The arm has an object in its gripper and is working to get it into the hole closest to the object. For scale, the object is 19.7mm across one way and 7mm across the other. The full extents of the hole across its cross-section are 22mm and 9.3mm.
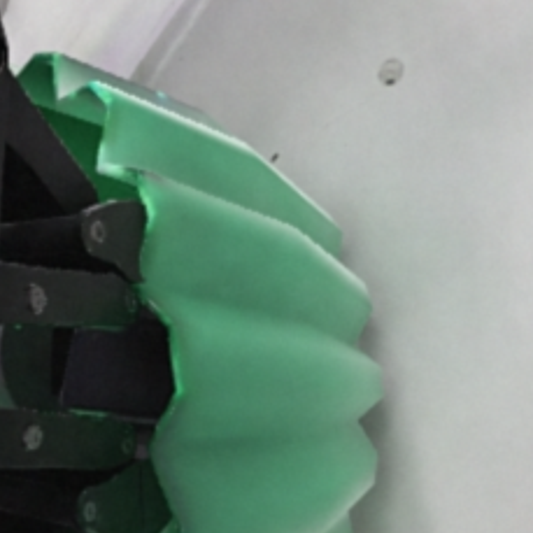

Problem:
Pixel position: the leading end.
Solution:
[73, 370]
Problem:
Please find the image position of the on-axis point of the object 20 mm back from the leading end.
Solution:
[133, 373]
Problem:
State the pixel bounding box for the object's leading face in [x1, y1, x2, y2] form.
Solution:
[57, 329, 88, 411]
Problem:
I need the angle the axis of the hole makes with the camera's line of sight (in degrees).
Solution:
35
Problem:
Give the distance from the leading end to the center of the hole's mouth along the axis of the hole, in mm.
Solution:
2.5
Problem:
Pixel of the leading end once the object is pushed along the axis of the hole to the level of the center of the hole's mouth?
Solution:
[67, 369]
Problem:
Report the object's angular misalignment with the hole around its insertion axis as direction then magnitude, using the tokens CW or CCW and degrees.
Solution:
CW 13
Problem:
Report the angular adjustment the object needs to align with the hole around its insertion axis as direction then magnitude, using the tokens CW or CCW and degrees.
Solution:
CCW 13
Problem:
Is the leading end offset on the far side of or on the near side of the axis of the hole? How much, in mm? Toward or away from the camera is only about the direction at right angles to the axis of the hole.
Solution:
0.5 mm to the far side
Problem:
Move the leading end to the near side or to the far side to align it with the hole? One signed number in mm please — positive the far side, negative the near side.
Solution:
-0.5
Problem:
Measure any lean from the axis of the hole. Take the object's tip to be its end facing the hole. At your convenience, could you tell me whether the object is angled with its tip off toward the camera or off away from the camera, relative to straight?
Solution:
Toward
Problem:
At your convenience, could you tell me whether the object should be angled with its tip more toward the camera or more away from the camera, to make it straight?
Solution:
Away
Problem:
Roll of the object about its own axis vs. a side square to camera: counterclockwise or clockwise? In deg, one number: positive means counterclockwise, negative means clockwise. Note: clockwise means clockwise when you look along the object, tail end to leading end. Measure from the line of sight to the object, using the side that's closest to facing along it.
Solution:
-12
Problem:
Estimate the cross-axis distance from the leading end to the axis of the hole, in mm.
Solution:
4.5
